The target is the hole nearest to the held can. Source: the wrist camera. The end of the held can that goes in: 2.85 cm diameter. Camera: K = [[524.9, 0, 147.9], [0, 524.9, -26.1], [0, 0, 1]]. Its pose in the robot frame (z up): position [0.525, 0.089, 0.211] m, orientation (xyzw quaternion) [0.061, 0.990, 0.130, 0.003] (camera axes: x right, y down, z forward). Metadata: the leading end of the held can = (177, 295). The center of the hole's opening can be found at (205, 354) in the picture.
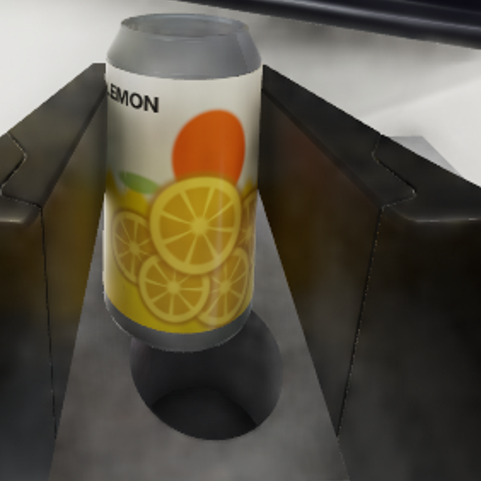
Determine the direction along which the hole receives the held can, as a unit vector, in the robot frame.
[0.13, 0.99, 0.00]
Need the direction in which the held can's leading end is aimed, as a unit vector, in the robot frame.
[0.14, 0.97, 0.17]
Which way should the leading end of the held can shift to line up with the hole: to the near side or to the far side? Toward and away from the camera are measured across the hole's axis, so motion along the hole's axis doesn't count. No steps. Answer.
near side
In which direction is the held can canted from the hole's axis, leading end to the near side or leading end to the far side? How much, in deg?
near side, 10.0 degrees
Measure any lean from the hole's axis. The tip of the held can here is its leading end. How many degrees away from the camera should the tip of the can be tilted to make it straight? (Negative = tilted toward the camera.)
10.0°
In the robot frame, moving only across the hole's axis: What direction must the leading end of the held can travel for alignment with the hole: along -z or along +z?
+z
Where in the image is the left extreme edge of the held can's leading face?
(104, 289)
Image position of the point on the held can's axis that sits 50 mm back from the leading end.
(183, 37)
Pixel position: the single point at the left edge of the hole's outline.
(129, 346)
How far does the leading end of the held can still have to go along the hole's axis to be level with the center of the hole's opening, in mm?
11.1 mm
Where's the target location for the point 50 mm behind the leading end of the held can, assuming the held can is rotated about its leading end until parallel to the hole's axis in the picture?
(183, 53)
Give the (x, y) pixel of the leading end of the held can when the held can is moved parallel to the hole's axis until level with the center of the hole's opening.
(176, 341)
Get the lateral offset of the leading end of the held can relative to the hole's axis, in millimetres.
6.1 mm
